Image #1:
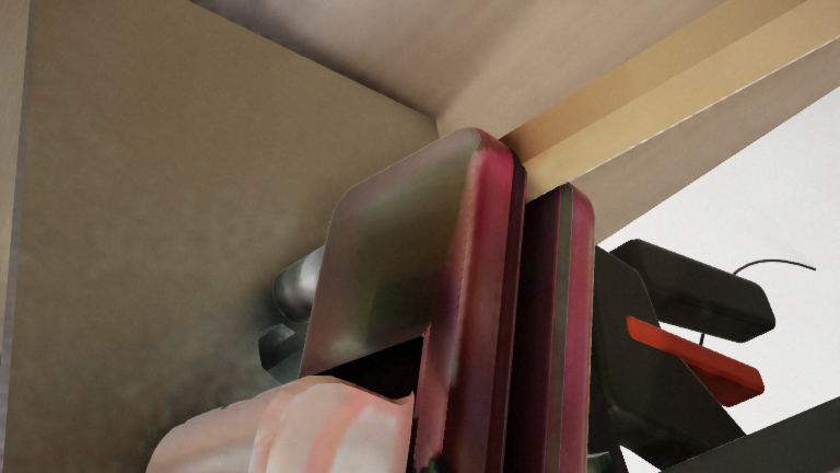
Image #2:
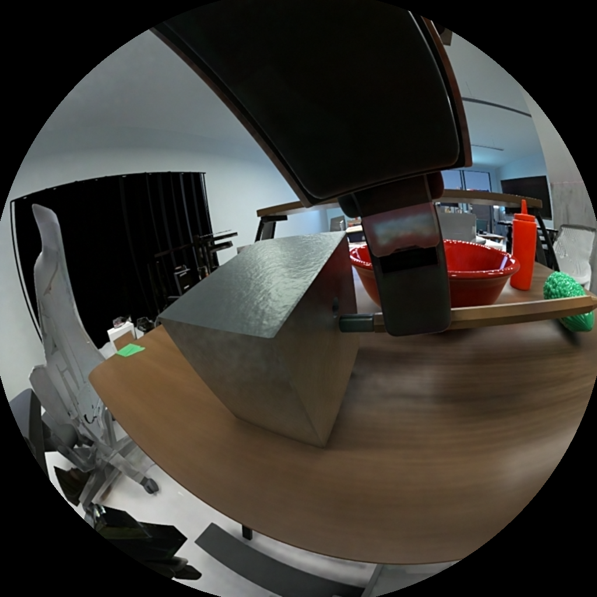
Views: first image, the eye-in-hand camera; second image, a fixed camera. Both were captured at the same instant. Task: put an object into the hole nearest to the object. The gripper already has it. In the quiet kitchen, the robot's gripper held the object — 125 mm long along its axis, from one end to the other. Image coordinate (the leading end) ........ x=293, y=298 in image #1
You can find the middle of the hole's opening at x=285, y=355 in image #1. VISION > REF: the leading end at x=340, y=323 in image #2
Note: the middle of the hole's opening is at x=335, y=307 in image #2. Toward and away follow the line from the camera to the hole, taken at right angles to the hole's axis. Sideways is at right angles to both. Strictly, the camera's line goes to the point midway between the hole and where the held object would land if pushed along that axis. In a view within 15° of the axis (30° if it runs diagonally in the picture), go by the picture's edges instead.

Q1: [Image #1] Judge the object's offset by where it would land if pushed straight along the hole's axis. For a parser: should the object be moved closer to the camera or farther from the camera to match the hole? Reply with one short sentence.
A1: It should be moved closer to the camera.

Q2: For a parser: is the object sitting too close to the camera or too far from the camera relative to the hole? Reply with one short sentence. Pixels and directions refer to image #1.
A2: It is too far from the camera.

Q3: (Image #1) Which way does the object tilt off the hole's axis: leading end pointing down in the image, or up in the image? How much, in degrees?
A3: Up, 4 degrees
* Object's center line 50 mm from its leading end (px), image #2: x=476, y=316

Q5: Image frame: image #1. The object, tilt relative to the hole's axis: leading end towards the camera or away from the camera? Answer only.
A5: Away

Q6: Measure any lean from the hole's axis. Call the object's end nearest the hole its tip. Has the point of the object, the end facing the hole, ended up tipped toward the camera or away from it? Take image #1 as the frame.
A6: Away from it
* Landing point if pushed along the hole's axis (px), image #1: x=286, y=302
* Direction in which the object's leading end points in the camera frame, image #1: [-0.68, 0.38, 0.63]
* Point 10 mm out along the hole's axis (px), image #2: x=363, y=308
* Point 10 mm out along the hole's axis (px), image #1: x=341, y=318
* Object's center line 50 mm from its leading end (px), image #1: x=647, y=96
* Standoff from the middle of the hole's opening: 1 mm
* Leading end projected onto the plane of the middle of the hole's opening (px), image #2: x=337, y=323
